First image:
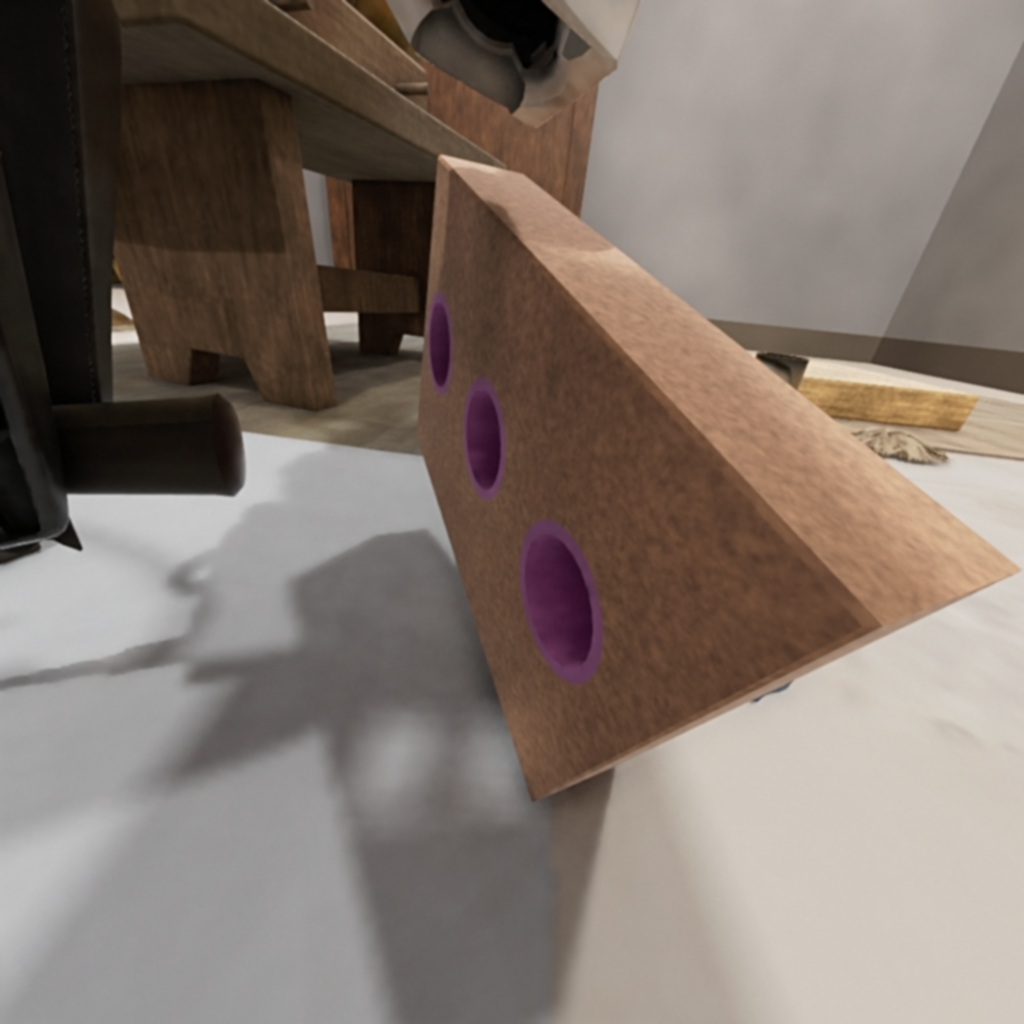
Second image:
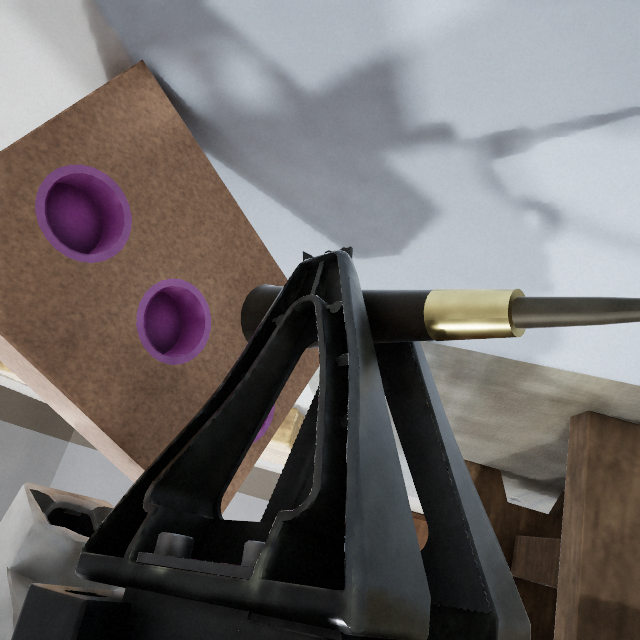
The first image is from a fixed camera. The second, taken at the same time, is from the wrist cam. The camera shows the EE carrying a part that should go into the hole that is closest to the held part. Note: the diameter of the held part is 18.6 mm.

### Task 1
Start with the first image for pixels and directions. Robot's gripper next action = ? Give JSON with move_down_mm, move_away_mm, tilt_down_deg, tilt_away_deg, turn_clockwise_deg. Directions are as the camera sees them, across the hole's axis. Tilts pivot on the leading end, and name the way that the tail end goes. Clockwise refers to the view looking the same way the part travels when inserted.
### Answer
{"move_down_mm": 1.0, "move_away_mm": 4.3, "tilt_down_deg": 1, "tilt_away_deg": 1, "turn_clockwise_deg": 0}
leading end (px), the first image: (240, 445)
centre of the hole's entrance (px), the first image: (481, 440)
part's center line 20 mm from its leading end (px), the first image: (97, 450)
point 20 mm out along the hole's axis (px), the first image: (396, 444)
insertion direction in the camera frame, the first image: [0.91, -0.11, 0.39]
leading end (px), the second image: (262, 319)
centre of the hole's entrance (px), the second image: (175, 321)
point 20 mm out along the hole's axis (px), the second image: (211, 319)
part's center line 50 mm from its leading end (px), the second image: (420, 315)
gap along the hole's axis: 48.6 mm
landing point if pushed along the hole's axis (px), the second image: (164, 323)
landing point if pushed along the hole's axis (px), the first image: (487, 435)
